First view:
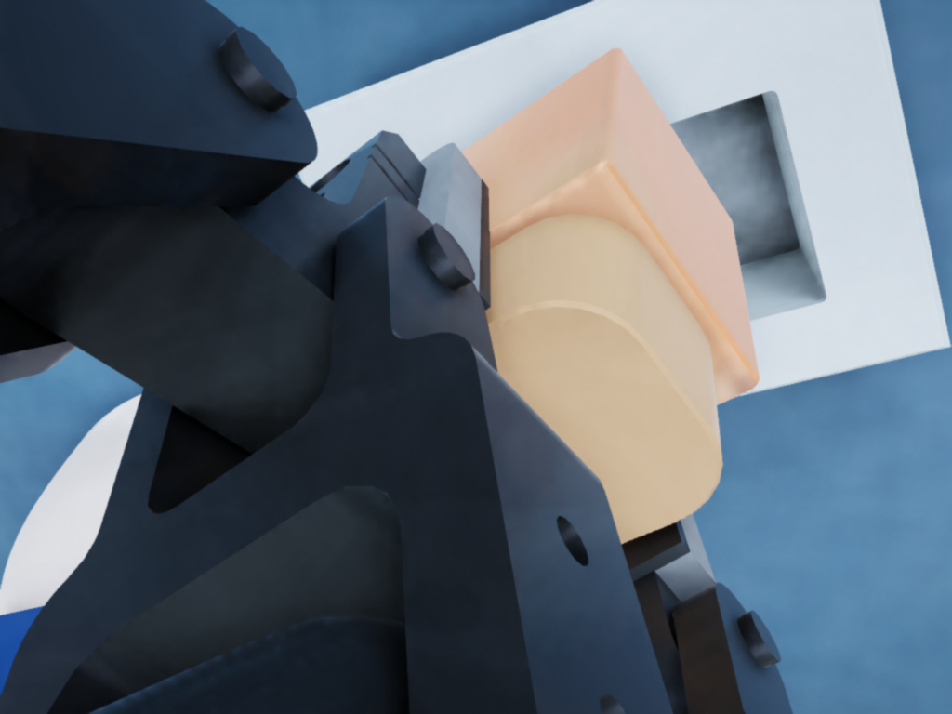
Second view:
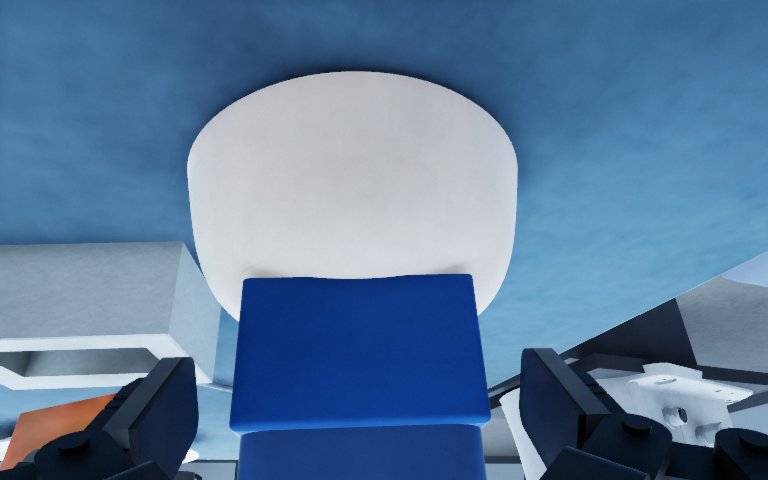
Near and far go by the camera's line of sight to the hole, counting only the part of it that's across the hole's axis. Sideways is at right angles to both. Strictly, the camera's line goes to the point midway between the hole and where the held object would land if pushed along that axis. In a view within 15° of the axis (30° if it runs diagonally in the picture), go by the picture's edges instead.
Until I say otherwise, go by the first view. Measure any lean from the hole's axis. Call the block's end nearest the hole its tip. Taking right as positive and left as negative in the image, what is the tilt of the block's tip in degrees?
-7°
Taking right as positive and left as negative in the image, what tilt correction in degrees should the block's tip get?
7°
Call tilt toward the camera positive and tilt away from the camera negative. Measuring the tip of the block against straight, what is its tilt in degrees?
+11°
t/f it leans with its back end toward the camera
false
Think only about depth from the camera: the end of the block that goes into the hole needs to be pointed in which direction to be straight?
Away from the camera
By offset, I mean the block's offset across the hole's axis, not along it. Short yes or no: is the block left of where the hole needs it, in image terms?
Yes
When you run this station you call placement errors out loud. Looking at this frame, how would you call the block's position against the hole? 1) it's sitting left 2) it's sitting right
1
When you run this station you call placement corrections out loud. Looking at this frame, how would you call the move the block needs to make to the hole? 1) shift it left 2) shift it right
2
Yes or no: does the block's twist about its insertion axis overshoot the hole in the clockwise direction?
No
